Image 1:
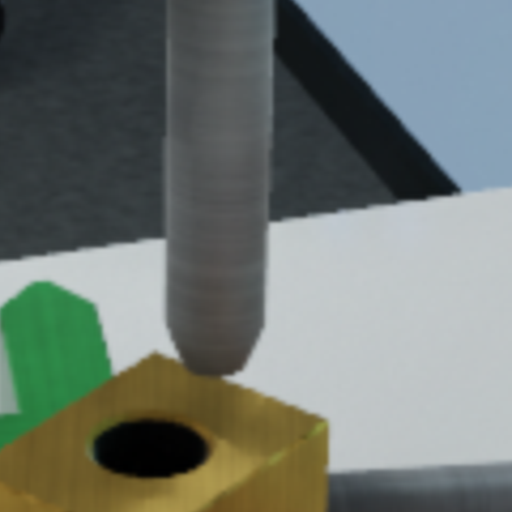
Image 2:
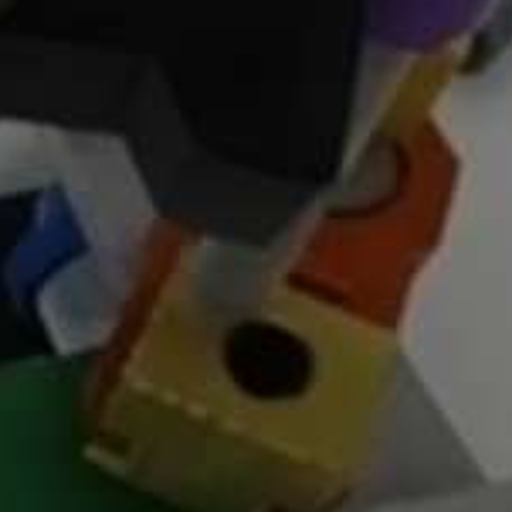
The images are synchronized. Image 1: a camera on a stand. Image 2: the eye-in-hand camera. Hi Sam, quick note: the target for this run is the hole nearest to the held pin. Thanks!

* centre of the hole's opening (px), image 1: [149, 444]
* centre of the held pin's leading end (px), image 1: [213, 364]
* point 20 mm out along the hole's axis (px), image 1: [154, 221]
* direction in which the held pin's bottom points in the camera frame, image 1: [-0.01, 0.86, 0.52]
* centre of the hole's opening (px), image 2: [268, 359]
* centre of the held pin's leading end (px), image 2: [220, 302]
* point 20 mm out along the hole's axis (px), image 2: [326, 271]
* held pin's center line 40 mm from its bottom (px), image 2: [338, 77]
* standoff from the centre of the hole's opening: 4.8 mm
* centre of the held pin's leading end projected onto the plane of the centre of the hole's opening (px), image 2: [209, 322]
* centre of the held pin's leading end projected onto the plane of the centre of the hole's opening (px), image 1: [212, 415]
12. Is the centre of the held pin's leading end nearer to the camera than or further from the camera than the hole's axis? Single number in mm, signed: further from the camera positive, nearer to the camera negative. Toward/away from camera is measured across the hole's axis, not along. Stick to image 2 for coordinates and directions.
+0.3
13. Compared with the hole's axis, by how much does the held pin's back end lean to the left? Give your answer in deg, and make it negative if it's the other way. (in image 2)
0
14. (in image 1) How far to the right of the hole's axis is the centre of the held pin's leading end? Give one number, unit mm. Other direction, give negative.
+4.9
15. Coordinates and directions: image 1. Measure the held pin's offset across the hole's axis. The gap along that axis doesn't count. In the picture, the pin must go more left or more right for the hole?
More left
